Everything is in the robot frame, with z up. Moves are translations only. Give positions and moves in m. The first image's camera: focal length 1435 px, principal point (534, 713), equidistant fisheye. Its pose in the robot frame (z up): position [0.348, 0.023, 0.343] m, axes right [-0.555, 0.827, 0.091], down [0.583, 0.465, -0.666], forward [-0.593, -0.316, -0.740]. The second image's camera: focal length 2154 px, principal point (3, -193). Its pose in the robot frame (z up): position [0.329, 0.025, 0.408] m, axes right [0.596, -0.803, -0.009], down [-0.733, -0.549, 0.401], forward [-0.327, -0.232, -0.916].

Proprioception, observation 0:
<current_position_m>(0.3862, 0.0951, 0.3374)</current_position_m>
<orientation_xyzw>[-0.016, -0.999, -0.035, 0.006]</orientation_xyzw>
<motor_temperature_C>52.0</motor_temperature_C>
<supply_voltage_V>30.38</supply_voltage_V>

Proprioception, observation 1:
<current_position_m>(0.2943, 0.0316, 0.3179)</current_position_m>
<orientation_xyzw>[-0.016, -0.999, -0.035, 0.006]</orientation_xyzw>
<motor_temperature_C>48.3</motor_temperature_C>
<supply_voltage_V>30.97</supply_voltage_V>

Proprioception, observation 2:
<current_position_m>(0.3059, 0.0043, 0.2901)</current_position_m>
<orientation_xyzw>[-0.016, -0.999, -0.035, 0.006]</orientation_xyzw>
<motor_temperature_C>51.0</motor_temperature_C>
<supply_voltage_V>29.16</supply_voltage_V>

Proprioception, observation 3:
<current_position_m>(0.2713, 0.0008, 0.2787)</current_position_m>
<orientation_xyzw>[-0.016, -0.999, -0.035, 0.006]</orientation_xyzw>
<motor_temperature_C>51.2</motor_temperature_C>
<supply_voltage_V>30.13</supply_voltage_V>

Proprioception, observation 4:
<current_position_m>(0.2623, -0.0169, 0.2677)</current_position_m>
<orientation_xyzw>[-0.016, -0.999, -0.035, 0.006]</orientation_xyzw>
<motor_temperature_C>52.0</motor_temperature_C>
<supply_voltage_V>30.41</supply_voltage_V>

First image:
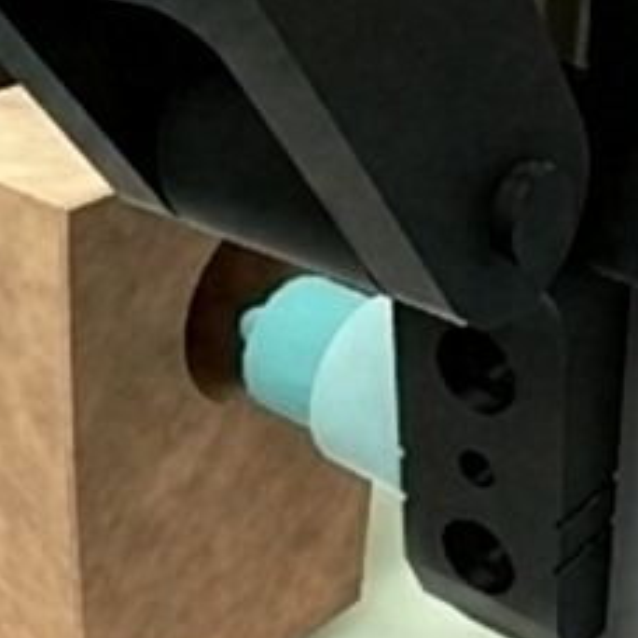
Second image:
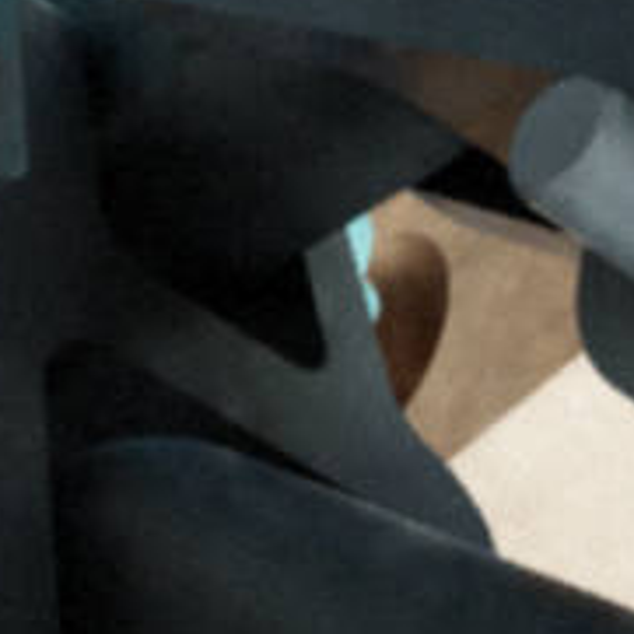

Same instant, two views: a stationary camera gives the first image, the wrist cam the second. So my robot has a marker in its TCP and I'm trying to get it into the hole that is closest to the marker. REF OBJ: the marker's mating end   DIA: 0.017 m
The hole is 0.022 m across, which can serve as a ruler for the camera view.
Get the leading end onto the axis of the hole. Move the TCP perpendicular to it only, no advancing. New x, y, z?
(0.2587, -0.0169, 0.2675)
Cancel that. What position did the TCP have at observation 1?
(0.2943, 0.0316, 0.3179)
